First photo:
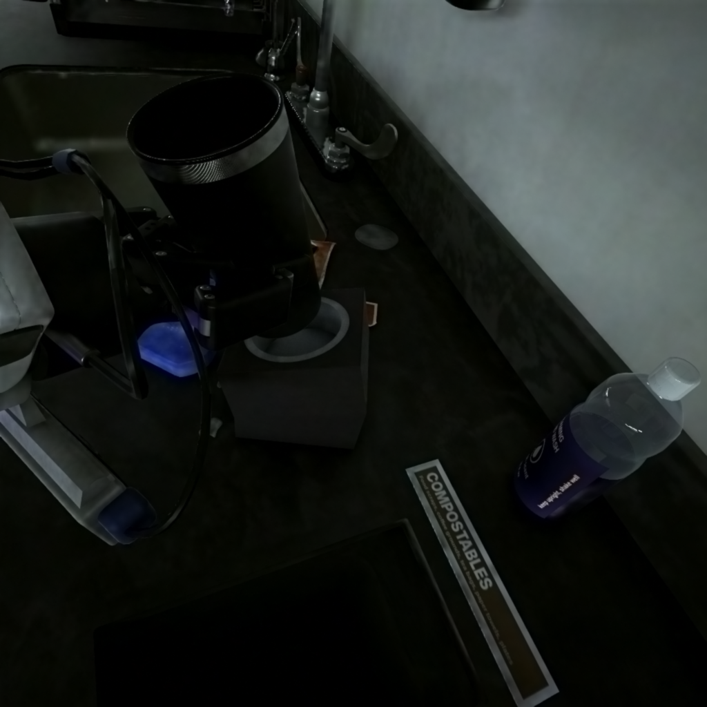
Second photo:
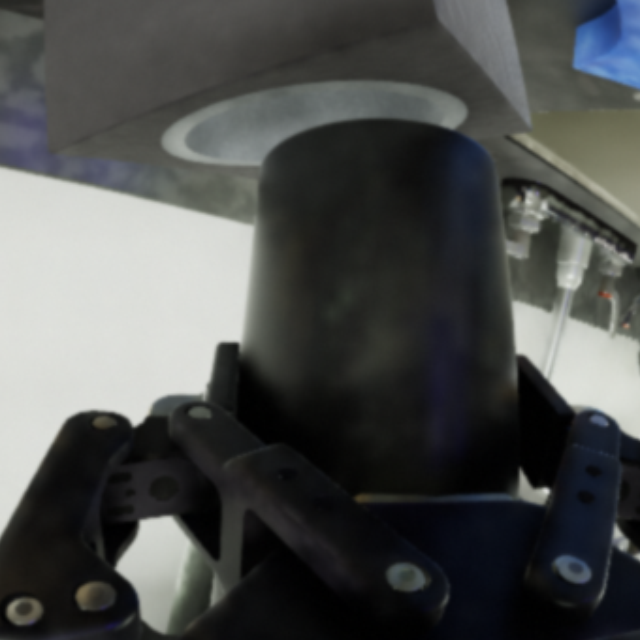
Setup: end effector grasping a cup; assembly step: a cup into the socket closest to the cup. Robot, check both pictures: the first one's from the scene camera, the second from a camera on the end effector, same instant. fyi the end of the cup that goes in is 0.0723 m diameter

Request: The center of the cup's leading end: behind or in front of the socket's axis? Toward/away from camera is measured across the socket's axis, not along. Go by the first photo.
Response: Behind
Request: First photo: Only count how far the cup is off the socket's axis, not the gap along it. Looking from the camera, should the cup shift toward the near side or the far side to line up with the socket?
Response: Near side
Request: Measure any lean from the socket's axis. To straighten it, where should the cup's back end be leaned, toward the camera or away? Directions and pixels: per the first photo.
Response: It should be leaned away from the camera.
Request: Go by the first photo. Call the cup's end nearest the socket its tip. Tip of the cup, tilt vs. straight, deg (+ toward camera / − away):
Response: -14°
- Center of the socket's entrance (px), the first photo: (296,326)
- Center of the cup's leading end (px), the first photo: (280,306)
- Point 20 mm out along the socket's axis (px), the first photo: (291,306)
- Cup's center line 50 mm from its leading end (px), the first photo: (263,263)
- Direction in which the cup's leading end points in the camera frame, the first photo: [0.12, 0.55, 0.82]
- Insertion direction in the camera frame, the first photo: [0.11, 0.75, 0.66]
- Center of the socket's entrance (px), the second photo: (315,132)
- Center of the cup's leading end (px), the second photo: (378,169)
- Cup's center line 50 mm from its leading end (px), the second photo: (378,340)
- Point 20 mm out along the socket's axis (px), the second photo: (323,200)
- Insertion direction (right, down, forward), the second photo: [-0.10, -0.99, -0.07]
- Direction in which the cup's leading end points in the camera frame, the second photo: [0.05, -0.99, 0.14]
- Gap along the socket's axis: 11.8 mm
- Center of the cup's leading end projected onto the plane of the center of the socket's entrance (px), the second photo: (373,131)
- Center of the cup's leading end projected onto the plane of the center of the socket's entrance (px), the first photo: (283,317)
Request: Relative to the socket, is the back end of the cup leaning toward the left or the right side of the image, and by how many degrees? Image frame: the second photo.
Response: Toward the left side, 6 degrees
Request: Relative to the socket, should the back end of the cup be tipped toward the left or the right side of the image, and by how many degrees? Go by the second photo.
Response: Toward the right side, 6 degrees
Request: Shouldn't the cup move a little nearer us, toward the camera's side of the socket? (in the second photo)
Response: Yes
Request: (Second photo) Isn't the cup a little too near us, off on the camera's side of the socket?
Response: No
